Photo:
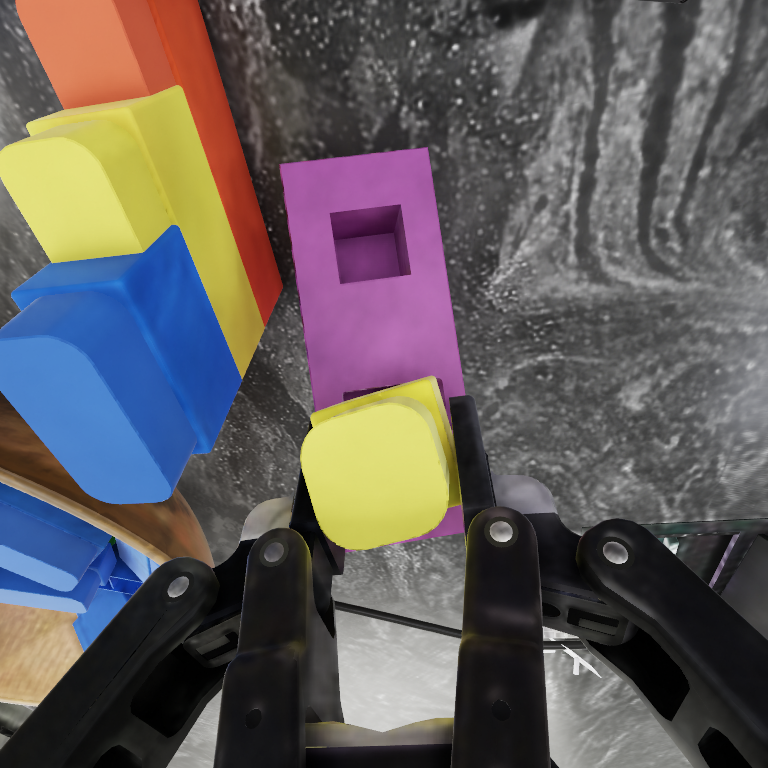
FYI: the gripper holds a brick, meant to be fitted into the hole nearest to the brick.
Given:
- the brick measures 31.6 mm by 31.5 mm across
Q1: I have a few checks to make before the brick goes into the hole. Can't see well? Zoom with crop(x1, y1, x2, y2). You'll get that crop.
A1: crop(290, 290, 560, 560)
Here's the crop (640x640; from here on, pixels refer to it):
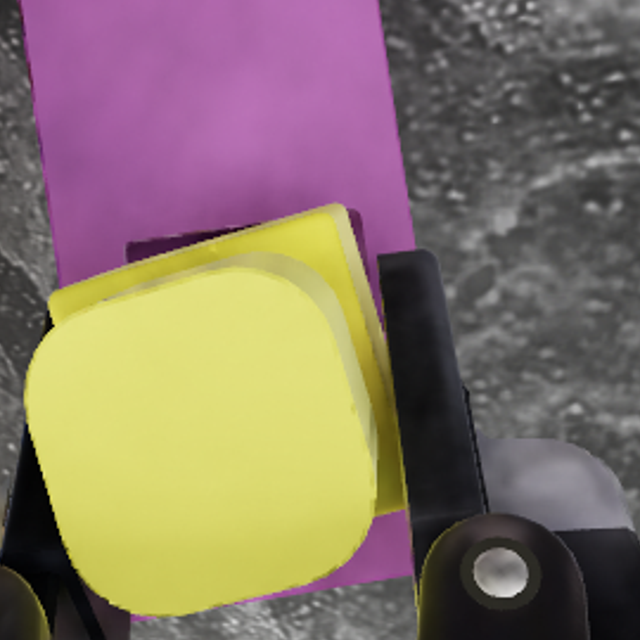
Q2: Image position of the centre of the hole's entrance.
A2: [258, 344]
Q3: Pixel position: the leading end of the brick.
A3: [264, 344]
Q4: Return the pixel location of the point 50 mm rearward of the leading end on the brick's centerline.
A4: [210, 424]
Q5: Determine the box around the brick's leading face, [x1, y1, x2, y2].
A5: [122, 200, 411, 485]
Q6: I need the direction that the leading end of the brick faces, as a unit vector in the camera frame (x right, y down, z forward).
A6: [0.14, -0.04, 0.99]
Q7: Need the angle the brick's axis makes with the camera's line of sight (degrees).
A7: 10 degrees
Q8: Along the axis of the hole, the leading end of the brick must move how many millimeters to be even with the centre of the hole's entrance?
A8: Hard to tell from nearly end-on: probably 0 to 11 mm. A side view would help.
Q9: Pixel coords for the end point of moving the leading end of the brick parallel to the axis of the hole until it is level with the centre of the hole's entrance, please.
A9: [259, 340]
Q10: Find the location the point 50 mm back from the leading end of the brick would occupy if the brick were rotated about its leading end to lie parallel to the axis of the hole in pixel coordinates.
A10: [318, 387]
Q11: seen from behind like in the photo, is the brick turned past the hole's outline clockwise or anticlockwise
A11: anticlockwise
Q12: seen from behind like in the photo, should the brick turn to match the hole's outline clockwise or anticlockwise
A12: clockwise
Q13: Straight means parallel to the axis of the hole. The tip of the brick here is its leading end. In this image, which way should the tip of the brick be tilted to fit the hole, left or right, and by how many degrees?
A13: Left, 12 degrees
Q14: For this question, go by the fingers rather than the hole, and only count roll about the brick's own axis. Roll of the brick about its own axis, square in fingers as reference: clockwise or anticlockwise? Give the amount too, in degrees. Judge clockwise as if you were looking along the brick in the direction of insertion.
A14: Anticlockwise, 9 degrees
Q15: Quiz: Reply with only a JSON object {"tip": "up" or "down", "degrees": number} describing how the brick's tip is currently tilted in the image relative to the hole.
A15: {"tip": "up", "degrees": 4}
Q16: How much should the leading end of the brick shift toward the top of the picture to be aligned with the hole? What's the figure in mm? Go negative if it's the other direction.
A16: -0.6
